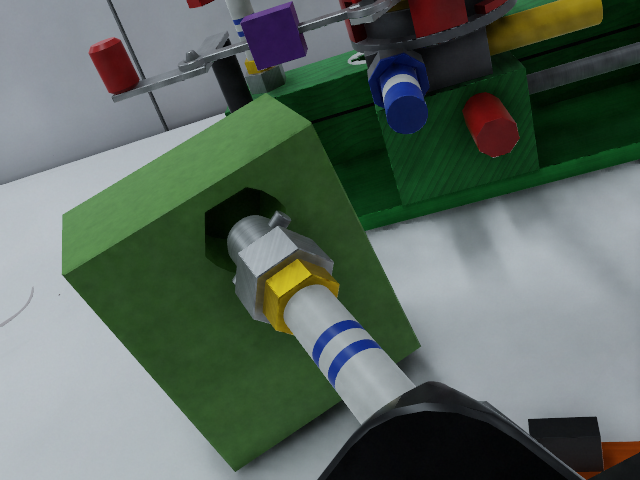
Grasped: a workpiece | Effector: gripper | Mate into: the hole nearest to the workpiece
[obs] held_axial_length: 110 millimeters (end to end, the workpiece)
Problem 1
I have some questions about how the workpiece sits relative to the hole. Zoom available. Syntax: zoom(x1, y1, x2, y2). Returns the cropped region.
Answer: zoom(140, 100, 430, 390)
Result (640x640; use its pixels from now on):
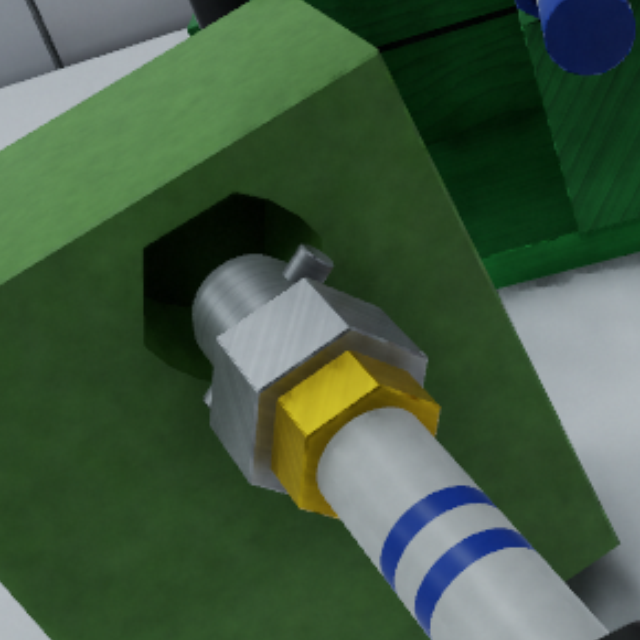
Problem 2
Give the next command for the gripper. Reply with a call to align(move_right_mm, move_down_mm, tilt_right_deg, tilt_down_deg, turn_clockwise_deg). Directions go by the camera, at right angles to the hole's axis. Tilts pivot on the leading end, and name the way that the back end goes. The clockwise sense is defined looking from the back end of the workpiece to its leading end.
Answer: align(-0.3, -0.1, -8, -9, 0)
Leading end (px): (242, 301)
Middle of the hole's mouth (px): (233, 291)
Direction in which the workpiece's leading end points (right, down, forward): [-0.49, -0.50, 0.72]
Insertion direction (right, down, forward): [-0.36, -0.39, 0.85]
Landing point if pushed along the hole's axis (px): (236, 291)
